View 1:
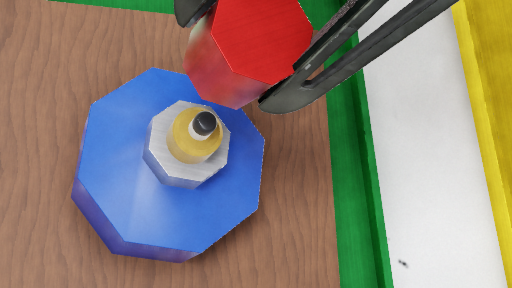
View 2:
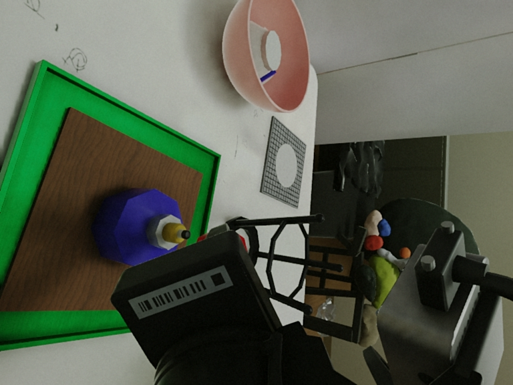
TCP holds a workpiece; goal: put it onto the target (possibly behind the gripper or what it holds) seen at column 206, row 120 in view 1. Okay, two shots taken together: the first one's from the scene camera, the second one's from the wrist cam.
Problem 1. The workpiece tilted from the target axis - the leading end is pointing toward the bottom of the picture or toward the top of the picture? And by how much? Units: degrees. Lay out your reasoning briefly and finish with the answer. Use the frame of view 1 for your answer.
Leading end at [228, 62]
20 mm back along its center line: [253, 40]
If it were straight, that would be at [251, 31]
The difference has a component of 8.1 px toward the bottom of the picture
At about 3.79 px/mm, that's 8.1 / 3.79 = 2.1 mm
Its back end leans asin(2.1 / 20) = 6° that way, so its leading end points toward the top of the picture
Answer: up, 6 degrees

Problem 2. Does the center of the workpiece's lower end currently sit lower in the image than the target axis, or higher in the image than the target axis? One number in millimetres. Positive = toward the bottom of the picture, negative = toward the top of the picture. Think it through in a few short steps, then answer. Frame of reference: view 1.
Leading end at [228, 62], target at [206, 120]
Gap along the axis ≈ 22.2 mm
Pushed straight on, it lands at [207, 91]
Its miss has a component of 29.7 px toward the top of the picture
Scale that way ≈ 3.18 px/mm
Offset = 29.7 / 3.18 = 9.3 mm
Answer: -9.3

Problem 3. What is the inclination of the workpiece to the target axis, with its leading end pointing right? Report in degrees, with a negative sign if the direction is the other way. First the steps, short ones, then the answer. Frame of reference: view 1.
Leading end at [228, 62]
20 mm back along its center line: [253, 40]
If it were straight, that would be at [251, 31]
The difference has a component of 1.8 px right
At about 3.98 px/mm, that's 1.8 / 3.98 = 0.5 mm
Its back end leans asin(0.5 / 20) = 1° that way, so its leading end points left
Answer: -1
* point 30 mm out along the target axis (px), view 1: [236, 85]
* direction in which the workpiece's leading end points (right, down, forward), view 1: [-0.34, 0.16, 0.93]
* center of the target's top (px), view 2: [188, 234]
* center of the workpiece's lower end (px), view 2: [206, 250]
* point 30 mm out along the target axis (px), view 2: [217, 239]
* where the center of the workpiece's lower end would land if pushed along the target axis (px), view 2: [184, 247]

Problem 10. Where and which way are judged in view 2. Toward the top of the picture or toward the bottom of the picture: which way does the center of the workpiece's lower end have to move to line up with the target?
up
